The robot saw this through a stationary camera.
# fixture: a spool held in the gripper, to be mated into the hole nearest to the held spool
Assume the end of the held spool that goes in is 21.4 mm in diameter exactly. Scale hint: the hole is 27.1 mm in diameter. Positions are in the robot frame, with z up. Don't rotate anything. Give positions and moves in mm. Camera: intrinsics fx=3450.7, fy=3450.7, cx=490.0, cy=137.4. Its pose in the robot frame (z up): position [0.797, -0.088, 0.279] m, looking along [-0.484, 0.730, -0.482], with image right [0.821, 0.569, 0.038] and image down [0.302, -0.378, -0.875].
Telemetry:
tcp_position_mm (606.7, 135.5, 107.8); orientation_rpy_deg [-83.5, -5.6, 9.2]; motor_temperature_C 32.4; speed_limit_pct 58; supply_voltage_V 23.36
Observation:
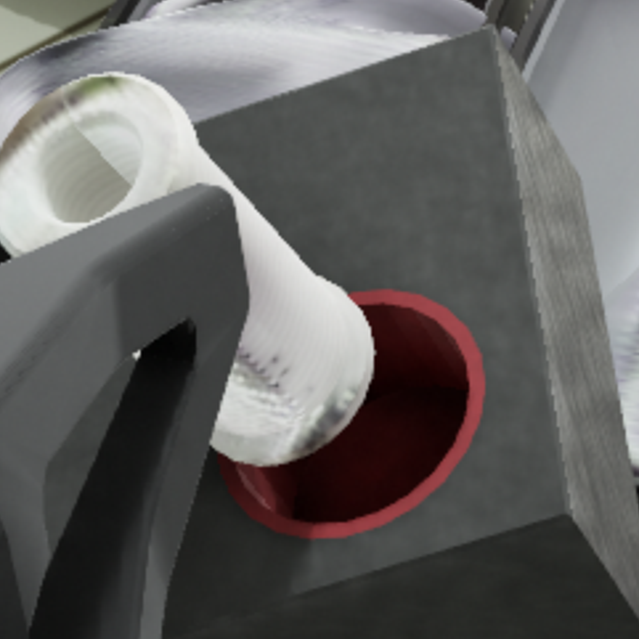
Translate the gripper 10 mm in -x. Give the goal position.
(596.7, 135.5, 107.8)
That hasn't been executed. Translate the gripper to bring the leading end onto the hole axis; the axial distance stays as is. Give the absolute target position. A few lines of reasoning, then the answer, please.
Now at (606.7, 135.5, 107.8)
Move by (7.4, -0.3, 0.5)
x: 606.7 + 7.4 = 614.1
y: 135.5 - 0.3 = 135.2
z: 107.8 + 0.5 = 108.3
=> (614.1, 135.2, 108.3)
